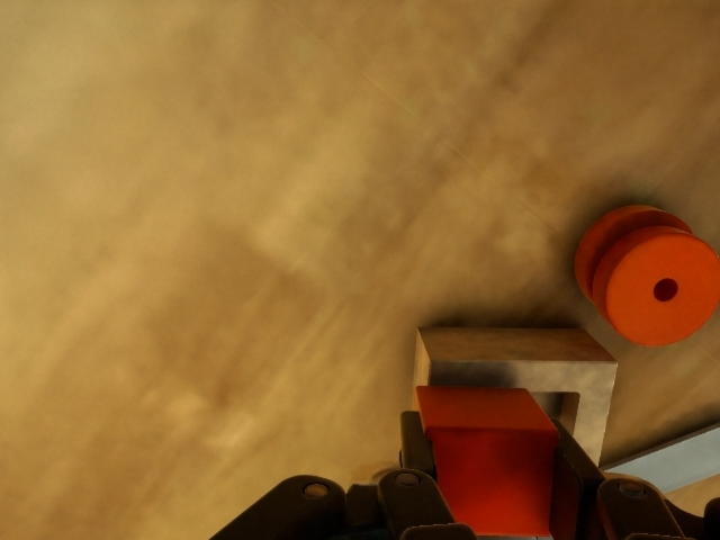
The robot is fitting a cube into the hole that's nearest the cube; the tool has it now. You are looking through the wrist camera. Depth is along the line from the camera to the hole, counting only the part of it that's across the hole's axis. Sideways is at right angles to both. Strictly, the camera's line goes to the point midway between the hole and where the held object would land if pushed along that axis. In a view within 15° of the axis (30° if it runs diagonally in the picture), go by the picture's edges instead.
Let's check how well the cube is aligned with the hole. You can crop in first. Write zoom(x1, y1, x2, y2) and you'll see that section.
zoom(240, 110, 670, 540)
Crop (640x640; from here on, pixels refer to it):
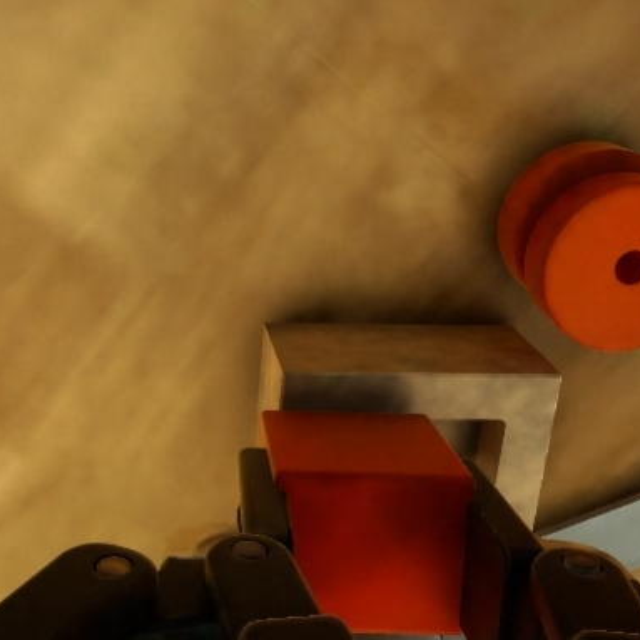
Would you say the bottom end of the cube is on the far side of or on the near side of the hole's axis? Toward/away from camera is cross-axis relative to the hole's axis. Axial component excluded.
near side
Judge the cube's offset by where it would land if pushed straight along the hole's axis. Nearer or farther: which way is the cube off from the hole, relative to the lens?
Nearer
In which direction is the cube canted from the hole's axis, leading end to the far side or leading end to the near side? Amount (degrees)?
far side, 12°
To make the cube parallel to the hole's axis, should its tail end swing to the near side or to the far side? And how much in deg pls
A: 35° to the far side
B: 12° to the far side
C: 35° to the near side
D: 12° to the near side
B
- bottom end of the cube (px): (340, 478)
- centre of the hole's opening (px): (404, 491)
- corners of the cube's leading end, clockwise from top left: (260, 407), (427, 411), (419, 547), (256, 542)
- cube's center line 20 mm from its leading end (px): (358, 522)
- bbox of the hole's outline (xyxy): [306, 418, 506, 560]
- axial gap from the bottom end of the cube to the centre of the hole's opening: 0.0045 m
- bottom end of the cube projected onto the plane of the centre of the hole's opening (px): (335, 465)
